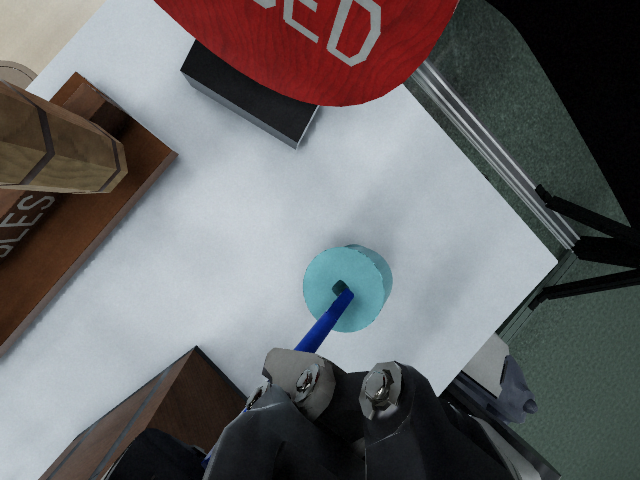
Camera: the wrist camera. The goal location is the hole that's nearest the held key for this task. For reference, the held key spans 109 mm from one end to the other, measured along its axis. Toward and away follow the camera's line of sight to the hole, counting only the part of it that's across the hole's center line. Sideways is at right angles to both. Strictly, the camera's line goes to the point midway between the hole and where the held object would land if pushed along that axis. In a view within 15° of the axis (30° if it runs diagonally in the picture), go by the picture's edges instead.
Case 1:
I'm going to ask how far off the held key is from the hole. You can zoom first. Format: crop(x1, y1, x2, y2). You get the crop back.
crop(290, 240, 390, 340)
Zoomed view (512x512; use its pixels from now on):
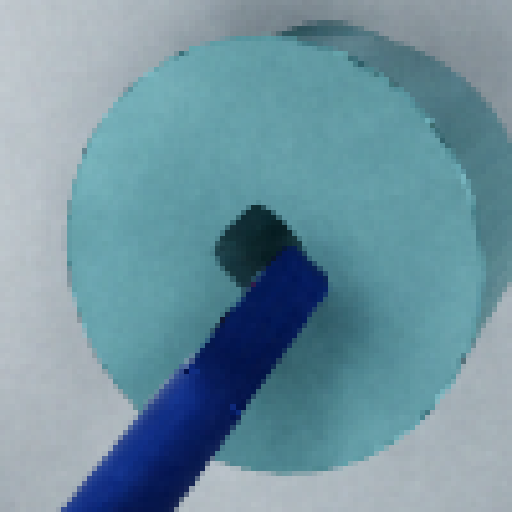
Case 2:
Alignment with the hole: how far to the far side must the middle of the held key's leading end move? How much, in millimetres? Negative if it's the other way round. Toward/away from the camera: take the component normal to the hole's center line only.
4.4
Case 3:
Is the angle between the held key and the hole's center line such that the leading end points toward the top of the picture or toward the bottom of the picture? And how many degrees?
up, 12.8°
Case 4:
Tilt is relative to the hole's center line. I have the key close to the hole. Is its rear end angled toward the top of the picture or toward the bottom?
Bottom
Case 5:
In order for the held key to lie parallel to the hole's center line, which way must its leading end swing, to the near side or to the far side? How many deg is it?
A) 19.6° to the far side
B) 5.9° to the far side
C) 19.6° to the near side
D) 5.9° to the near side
A
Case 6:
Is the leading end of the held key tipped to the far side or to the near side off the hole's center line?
near side
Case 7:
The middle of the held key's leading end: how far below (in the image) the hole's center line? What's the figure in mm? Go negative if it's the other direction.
4.9
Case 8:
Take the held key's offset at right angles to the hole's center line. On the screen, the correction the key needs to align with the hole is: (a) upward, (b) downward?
(a) upward
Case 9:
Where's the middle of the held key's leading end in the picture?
(300, 272)
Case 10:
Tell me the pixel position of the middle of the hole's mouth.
(259, 253)
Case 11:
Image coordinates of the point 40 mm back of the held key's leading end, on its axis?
(153, 464)
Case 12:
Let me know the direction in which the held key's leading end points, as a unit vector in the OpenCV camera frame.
[0.49, -0.33, 0.81]
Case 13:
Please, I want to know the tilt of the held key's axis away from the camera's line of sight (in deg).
40.1°
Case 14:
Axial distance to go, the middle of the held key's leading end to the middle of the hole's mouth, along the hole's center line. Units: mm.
2.4 mm
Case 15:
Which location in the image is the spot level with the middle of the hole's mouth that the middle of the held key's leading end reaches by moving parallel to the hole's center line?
(304, 269)
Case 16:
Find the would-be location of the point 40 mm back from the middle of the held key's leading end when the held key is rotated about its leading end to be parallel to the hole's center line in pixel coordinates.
(197, 340)
